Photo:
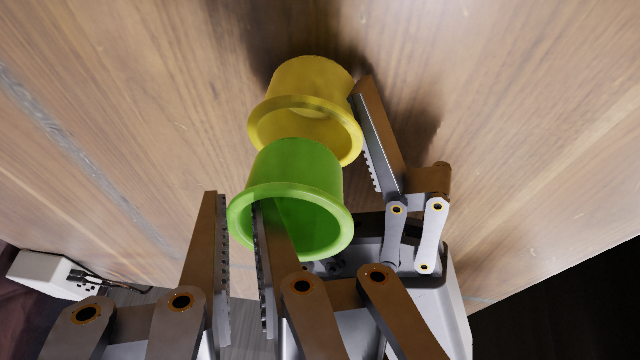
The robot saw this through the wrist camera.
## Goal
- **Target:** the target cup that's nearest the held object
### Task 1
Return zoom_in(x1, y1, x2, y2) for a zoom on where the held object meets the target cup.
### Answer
zoom_in(180, 80, 410, 310)
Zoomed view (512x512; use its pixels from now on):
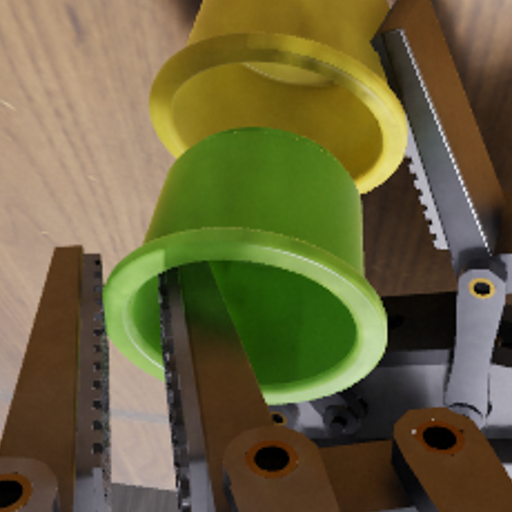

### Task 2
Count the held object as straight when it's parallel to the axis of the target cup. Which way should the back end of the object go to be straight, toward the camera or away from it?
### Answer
Away from the camera, by 11°.

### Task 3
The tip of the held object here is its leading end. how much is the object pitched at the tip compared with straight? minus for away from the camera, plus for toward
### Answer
-11°

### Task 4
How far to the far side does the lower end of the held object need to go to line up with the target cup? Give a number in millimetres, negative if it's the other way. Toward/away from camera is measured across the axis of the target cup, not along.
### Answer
-0.4

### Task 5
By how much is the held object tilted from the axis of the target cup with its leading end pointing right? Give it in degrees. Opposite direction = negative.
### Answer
-1

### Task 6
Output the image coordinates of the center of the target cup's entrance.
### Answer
[275, 135]

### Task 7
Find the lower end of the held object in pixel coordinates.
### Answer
[264, 192]

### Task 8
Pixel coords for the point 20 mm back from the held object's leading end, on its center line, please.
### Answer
[252, 270]

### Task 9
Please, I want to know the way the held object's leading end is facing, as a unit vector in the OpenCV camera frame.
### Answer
[0.07, -0.75, 0.66]

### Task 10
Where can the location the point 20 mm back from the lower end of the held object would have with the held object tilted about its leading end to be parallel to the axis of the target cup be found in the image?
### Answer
[248, 280]

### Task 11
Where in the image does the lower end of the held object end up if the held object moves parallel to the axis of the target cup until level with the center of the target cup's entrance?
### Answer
[274, 136]
